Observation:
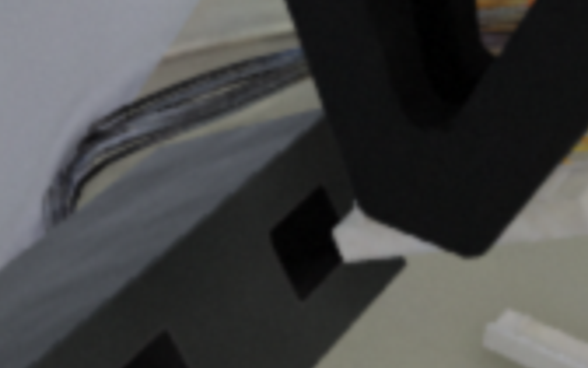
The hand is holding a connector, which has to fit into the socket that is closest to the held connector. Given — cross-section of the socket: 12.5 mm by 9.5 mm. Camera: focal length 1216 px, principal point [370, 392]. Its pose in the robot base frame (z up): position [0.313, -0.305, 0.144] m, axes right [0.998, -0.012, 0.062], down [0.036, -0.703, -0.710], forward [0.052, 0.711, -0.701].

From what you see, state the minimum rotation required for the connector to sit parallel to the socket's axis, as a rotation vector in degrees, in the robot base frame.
[0, -2, -2]

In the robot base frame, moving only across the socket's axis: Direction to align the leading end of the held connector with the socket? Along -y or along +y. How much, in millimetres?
+y, 2.0 mm

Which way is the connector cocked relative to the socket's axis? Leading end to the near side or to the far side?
near side

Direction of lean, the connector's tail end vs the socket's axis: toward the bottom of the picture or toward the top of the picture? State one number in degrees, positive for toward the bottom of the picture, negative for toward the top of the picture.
1

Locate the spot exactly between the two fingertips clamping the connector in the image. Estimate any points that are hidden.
[440, 213]

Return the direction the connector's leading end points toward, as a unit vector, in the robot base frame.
[-0.78, 0.40, -0.48]

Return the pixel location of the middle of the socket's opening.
[311, 242]

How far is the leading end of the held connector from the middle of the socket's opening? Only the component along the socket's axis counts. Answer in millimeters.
9.1 mm

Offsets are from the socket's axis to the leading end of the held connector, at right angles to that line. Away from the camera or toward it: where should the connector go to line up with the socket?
Away from it

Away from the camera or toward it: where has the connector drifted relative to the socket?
Toward it

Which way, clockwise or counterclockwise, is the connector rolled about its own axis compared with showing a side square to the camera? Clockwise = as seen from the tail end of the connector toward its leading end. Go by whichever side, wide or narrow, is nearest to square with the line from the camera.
counterclockwise

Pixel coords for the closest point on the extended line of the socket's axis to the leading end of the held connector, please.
[370, 233]

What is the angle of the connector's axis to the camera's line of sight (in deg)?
54°

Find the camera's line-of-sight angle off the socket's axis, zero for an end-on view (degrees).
49°

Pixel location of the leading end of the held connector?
[349, 229]
